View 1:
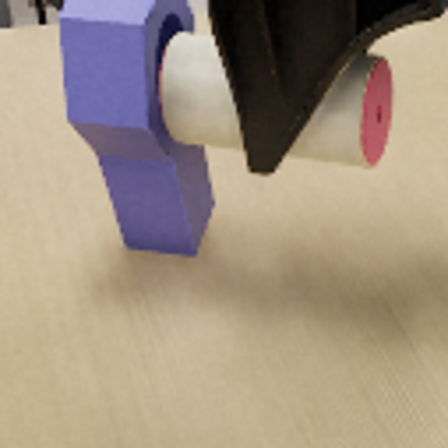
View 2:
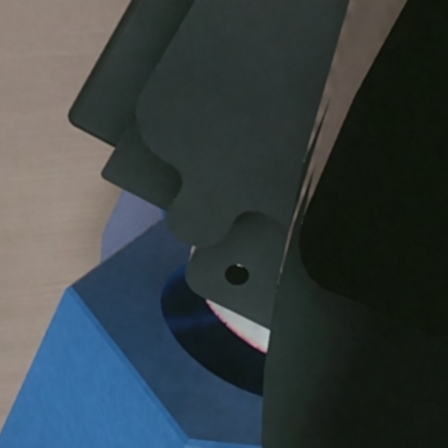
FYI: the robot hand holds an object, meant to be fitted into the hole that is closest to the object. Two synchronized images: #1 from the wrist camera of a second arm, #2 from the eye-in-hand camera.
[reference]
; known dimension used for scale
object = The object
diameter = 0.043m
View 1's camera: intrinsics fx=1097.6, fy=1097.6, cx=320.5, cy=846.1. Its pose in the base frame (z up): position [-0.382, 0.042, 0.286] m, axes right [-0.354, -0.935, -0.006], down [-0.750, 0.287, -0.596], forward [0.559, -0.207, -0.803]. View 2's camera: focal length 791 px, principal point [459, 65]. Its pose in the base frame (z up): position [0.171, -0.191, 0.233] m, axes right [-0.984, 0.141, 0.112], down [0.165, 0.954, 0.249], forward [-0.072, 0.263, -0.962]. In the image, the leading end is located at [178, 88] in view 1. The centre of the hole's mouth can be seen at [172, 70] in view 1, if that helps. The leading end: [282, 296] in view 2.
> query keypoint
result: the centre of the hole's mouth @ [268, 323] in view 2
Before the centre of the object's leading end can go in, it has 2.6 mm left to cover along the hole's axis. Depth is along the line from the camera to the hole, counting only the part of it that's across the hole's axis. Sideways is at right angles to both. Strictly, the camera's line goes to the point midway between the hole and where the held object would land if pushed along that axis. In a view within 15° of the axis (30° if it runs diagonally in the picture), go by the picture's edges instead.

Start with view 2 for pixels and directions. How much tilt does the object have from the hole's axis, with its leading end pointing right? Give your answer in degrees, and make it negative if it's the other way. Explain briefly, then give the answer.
Leading end at [282, 296]
10 mm back along its center line: [307, 259]
If it were straight, that would be at [303, 257]
The difference has a component of 5.2 px right
At about 4.85 px/mm, that's 5.2 / 4.85 = 1.1 mm
Its tail end leans asin(1.1 / 10) = 6° that way, so its leading end points left
Final answer: -6
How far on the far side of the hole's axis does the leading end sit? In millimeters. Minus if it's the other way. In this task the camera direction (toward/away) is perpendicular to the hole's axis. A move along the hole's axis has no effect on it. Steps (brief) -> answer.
View 2: leading end at [282, 296], hole at [268, 323]
View 1: leading end at [178, 88], hole at [172, 70]
Let g be the gap along the axis, d the offset away from view 2's camera, and s the offset to the right in view 2
s ≈ 0.1 mm
In view 2 it looks 5.8 mm out along the axis: 0.85 g + 0.52 d = 5.8
In view 1 it looks 6.7 mm across the axis (down is positive): 0.98 d + 0.18 s = 6.7
Solving: g = 2.7 mm, d = 6.8 mm
Final answer: 6.8
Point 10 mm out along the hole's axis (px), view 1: [192, 72]
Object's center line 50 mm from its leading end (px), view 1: [275, 100]
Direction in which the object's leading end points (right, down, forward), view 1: [-0.93, -0.27, 0.23]
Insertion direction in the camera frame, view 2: [-0.46, 0.87, 0.17]
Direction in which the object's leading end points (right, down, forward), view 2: [-0.55, 0.82, 0.17]
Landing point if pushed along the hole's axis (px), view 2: [277, 307]
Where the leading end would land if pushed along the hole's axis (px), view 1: [173, 88]
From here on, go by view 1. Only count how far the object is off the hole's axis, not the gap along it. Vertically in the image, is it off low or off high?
Low
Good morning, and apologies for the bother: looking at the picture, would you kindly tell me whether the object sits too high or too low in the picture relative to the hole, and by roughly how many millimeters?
Too low, by 6.7 mm
